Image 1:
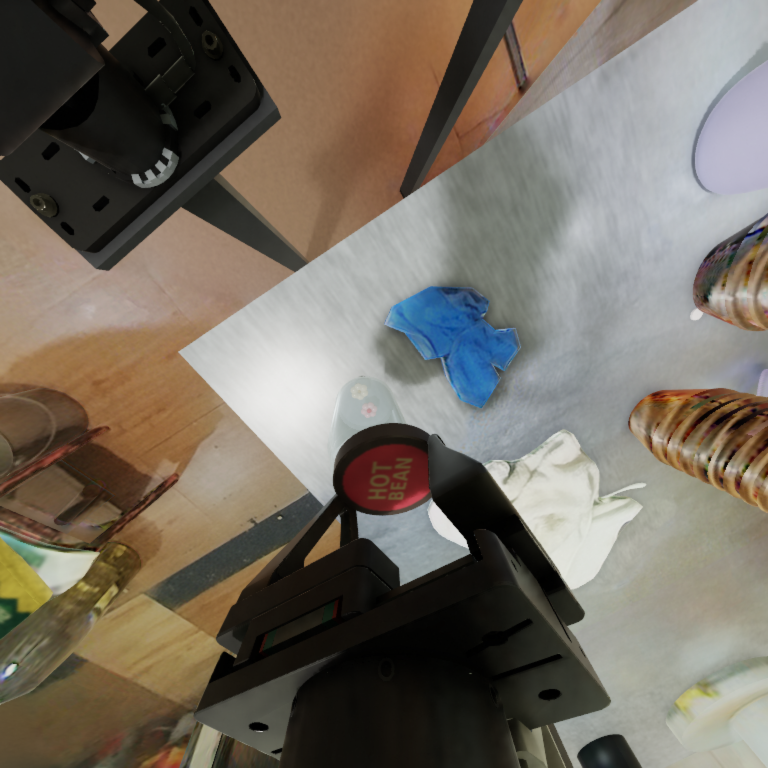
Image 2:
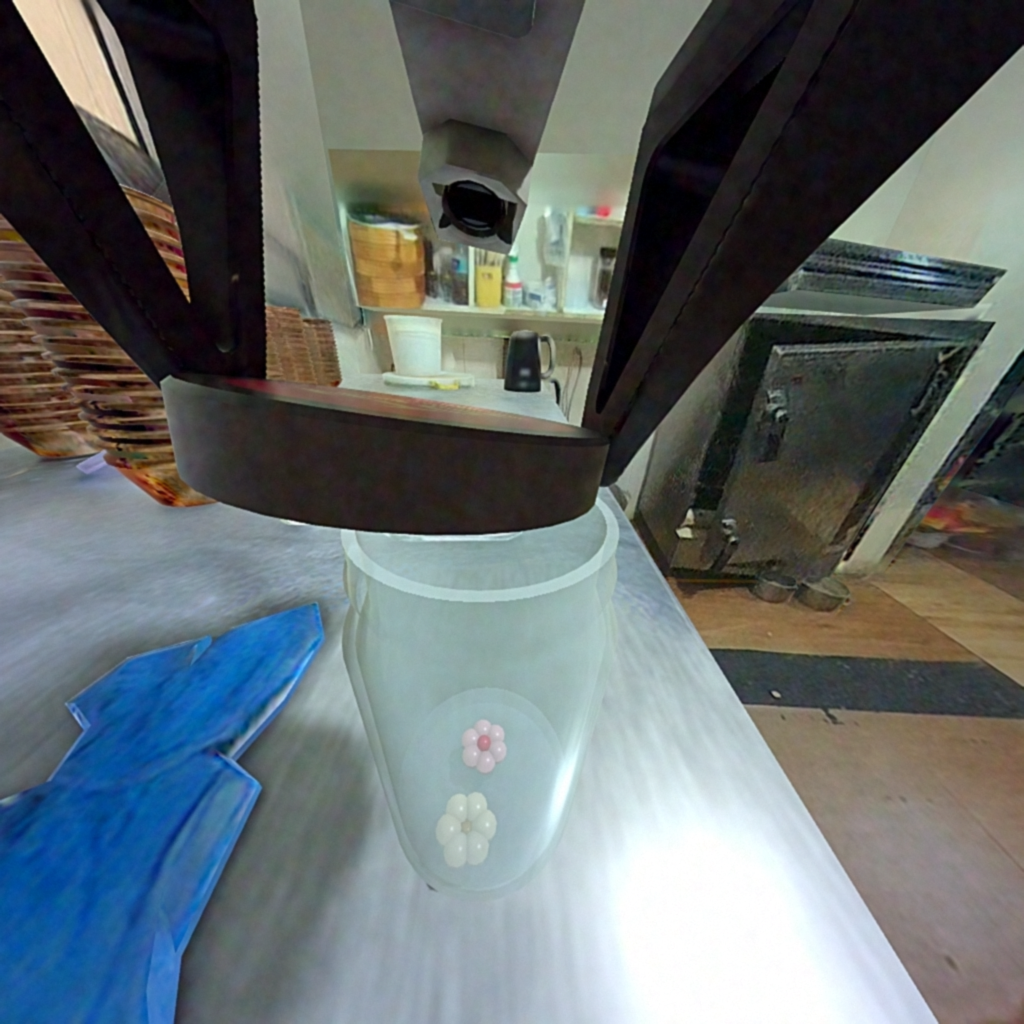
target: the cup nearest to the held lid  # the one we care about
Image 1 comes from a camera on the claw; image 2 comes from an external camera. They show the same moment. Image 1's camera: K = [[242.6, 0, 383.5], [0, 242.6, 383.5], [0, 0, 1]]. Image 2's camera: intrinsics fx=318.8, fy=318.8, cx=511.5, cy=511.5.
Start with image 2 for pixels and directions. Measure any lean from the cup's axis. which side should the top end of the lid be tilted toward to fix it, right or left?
left

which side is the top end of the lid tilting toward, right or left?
right

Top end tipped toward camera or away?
away

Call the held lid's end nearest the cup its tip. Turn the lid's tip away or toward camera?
away

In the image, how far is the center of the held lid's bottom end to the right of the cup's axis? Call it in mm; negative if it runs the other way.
-13.0
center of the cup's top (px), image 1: (373, 467)
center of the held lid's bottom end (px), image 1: (388, 466)
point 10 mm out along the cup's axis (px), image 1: (374, 476)
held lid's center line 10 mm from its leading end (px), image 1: (390, 478)
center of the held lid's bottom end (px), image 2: (423, 463)
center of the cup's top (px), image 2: (485, 509)
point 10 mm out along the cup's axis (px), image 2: (485, 468)
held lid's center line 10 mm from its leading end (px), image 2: (426, 414)
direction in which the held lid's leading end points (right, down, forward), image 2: [-0.15, 0.93, 0.32]
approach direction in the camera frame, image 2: [-0.04, 0.88, 0.46]
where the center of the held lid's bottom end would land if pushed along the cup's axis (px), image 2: (427, 511)
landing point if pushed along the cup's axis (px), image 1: (386, 456)

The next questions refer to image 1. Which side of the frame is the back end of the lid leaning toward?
Left

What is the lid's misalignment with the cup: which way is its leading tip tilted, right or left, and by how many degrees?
Right, 2 degrees

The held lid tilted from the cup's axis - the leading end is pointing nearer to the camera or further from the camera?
nearer

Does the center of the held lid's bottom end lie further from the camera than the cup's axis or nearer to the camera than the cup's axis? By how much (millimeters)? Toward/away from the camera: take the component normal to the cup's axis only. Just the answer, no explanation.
7.4 mm nearer
